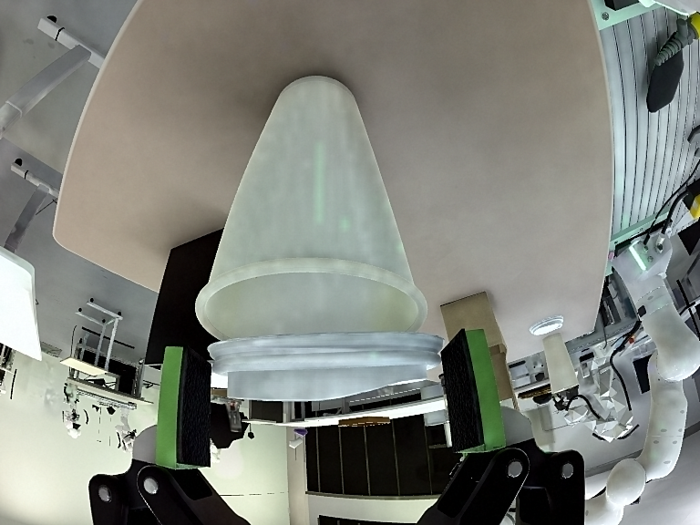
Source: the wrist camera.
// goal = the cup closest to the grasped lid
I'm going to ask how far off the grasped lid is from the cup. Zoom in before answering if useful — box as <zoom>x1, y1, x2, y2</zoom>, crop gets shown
<zoom>140, 40, 570, 470</zoom>
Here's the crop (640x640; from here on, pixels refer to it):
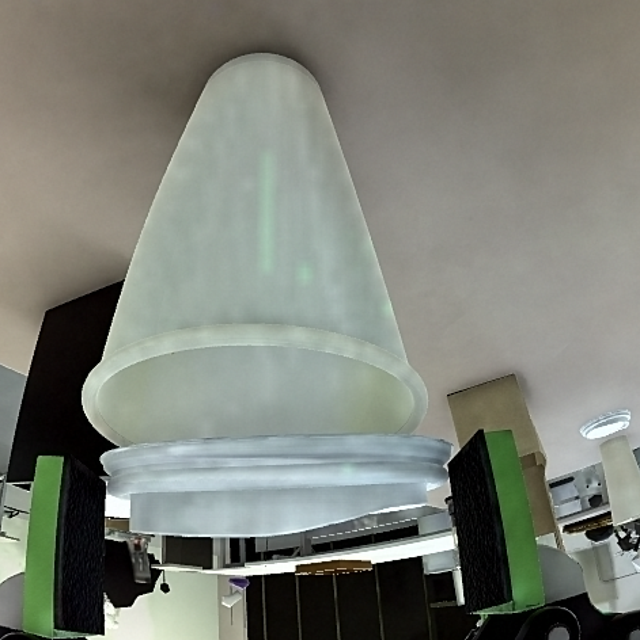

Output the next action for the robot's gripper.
Swing the grasped lid's back end 10 deg nearer to the camera, pivoting on its leading end. Move the grasped lid 5.5 mm to the left and 7.6 mm nearer to the camera. Then push it straight on.
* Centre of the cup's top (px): (255, 431)
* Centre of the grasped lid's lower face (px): (277, 467)
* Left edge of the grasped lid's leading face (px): (109, 467)
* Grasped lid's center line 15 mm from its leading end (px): (279, 523)
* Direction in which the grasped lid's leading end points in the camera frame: [-0.06, -0.91, 0.41]
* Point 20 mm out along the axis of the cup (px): (256, 507)
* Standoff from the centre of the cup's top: 7.6 mm
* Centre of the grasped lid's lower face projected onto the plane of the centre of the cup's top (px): (276, 441)
